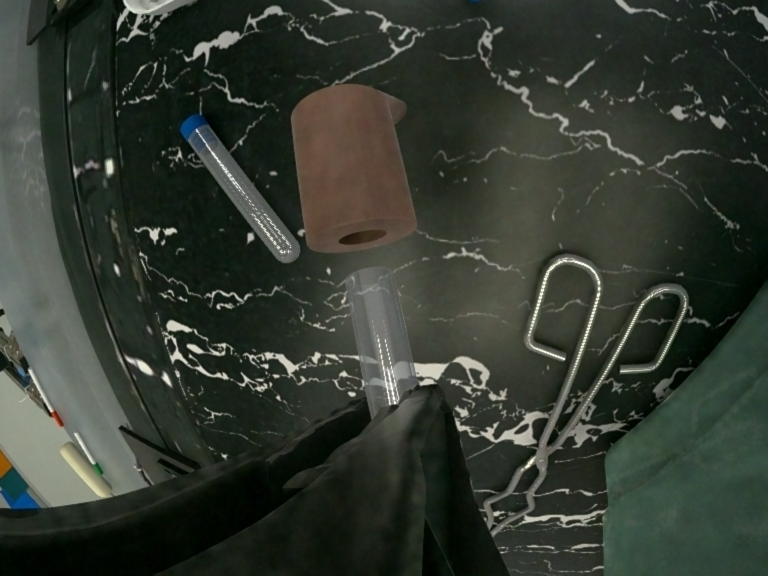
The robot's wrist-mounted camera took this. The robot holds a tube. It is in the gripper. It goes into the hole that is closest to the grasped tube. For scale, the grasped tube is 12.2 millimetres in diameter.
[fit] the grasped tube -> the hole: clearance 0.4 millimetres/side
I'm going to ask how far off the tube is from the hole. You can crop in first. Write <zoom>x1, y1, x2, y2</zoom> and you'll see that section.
<zoom>240, 190, 530, 480</zoom>
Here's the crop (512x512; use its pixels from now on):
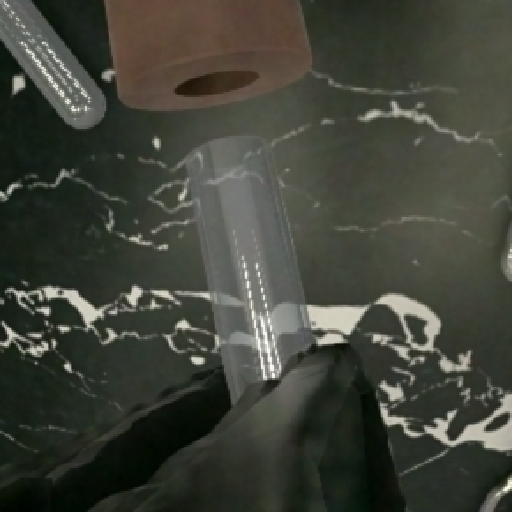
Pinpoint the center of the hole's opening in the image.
(216, 84)
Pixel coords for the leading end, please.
(228, 154)
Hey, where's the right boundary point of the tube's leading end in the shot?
(270, 145)
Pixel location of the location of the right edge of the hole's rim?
(259, 76)
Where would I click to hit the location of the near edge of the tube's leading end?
(225, 137)
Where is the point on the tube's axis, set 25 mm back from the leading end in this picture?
(264, 330)
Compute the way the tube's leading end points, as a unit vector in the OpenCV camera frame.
[-0.20, -0.92, 0.33]
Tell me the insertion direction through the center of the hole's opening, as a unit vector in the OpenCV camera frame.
[-0.19, -0.98, 0.10]
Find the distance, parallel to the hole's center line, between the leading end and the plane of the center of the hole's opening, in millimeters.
11 mm
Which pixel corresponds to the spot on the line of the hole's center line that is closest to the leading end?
(230, 157)
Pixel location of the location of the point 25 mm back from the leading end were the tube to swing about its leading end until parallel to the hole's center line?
(262, 329)
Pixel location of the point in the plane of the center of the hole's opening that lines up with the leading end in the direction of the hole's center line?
(213, 76)
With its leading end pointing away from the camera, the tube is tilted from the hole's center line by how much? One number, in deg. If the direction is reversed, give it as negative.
13.6
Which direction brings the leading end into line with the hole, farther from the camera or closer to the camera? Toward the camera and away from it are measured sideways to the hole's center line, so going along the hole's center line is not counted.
Farther
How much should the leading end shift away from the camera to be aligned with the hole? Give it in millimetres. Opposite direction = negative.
4
